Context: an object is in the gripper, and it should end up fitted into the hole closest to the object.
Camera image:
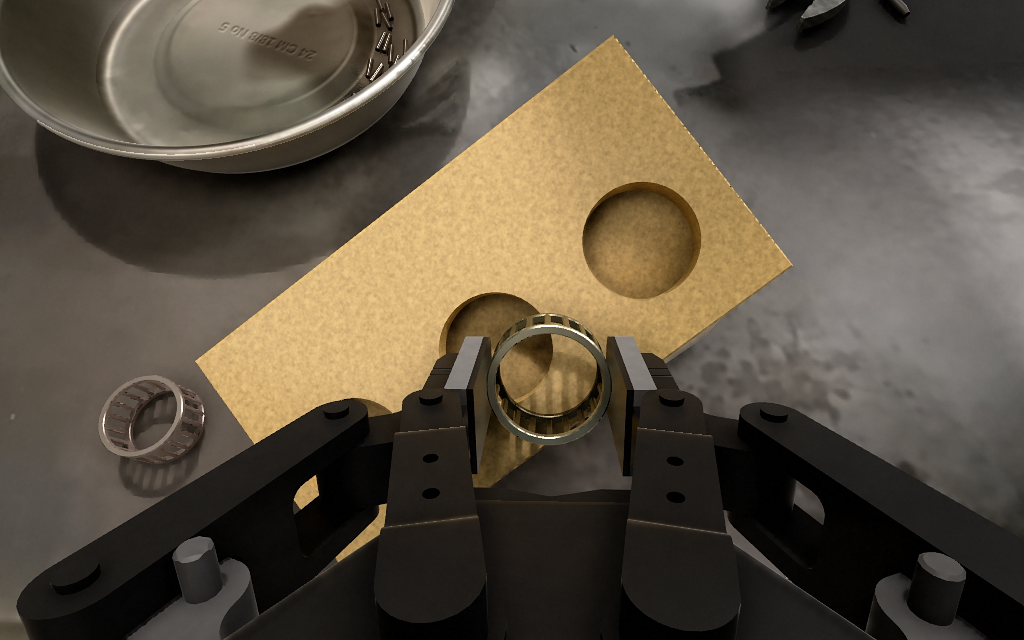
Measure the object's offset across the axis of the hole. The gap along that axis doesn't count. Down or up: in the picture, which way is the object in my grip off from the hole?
down
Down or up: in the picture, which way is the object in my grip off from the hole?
down
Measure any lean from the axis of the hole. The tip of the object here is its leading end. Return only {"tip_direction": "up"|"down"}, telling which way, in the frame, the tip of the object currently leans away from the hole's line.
{"tip_direction": "up"}
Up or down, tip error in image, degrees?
Up 11°
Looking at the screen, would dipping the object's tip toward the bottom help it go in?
Yes
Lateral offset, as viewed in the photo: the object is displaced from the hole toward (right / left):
Right
